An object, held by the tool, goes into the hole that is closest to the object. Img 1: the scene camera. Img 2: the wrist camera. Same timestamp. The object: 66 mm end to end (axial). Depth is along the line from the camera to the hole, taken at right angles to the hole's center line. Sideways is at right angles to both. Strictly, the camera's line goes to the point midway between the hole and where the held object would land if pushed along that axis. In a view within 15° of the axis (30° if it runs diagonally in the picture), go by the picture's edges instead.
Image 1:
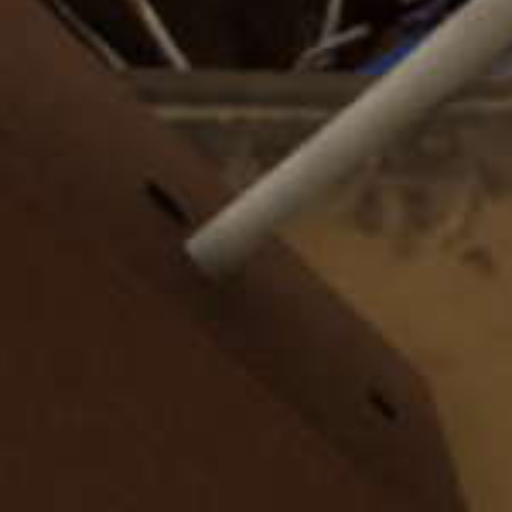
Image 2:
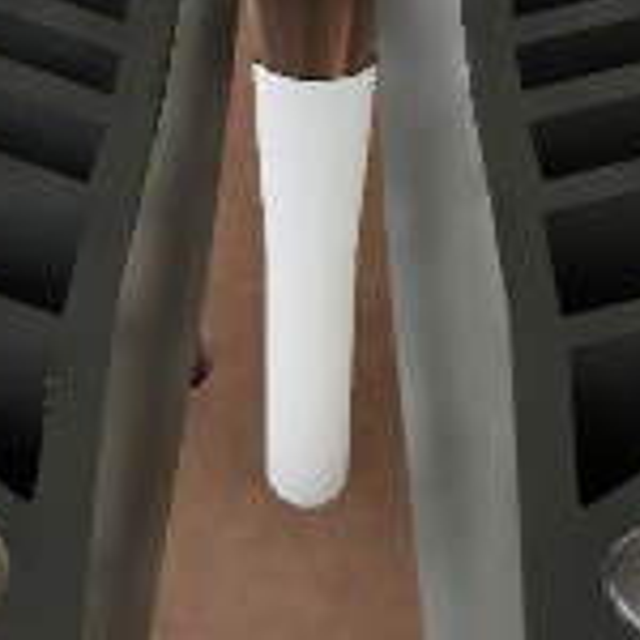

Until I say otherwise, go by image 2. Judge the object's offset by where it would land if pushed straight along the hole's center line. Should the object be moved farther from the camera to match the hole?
Yes
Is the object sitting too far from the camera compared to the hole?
No
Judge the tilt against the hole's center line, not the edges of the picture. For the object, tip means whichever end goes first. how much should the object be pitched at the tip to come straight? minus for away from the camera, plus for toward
-8°
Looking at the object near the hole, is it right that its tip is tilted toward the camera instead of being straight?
Yes
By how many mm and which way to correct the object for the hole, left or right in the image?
7.8 mm left
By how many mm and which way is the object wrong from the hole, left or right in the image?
7.8 mm right
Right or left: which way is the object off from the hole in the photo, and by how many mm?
Right, 7.8 mm
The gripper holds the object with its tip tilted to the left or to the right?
The tip is tilted to the left.
